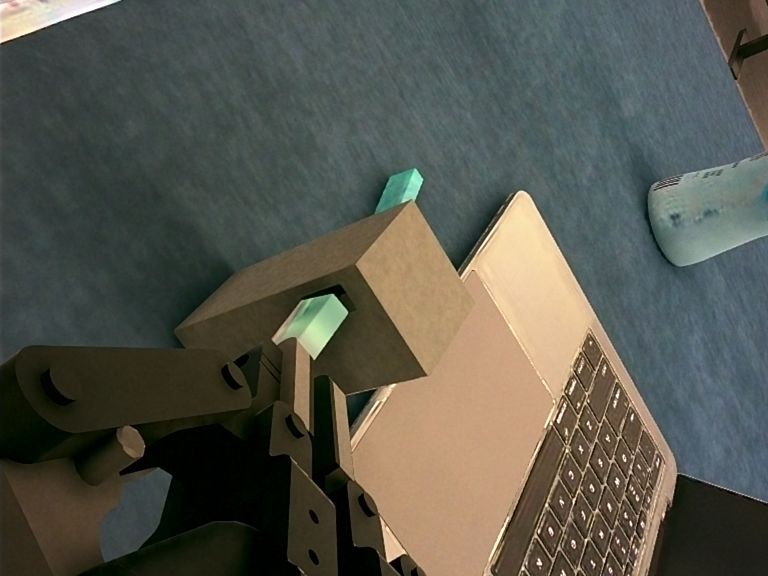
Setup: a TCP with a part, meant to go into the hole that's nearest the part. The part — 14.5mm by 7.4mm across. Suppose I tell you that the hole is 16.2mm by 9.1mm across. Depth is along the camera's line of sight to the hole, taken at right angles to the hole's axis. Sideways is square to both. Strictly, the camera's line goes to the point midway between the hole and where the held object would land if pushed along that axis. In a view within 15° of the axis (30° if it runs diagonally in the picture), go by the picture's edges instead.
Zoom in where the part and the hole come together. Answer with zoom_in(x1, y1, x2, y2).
zoom_in(290, 260, 390, 360)
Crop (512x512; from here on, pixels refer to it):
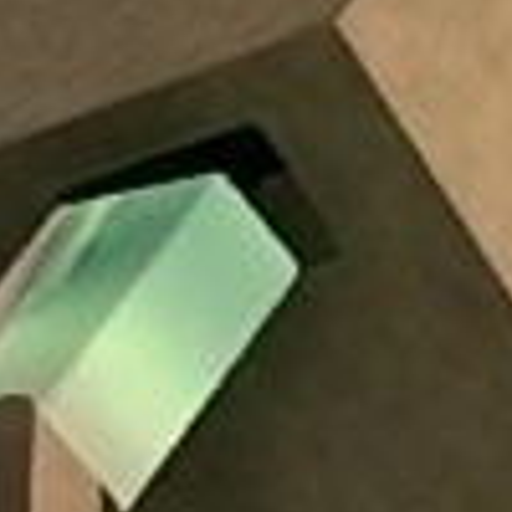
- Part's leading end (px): (179, 235)
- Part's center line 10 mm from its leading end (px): (81, 366)
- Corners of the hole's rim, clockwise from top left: (49, 193), (255, 120), (345, 256), (137, 323)
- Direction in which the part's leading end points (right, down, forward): [0.48, -0.67, 0.56]
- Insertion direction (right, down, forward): [0.42, -0.54, 0.73]
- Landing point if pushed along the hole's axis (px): (208, 201)
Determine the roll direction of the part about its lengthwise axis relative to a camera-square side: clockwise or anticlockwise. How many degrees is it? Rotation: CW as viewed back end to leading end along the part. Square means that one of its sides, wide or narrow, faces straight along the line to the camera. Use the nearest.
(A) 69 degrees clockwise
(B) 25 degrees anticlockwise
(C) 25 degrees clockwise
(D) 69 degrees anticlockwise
C
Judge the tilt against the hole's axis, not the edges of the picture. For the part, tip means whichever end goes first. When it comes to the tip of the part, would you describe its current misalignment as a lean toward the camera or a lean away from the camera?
Toward
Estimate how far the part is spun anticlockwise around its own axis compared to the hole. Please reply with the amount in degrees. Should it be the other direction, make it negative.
0
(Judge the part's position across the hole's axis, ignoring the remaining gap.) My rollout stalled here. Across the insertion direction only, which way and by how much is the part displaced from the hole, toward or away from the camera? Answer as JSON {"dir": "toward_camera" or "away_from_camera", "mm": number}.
{"dir": "toward_camera", "mm": 2.1}
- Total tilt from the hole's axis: 12 degrees
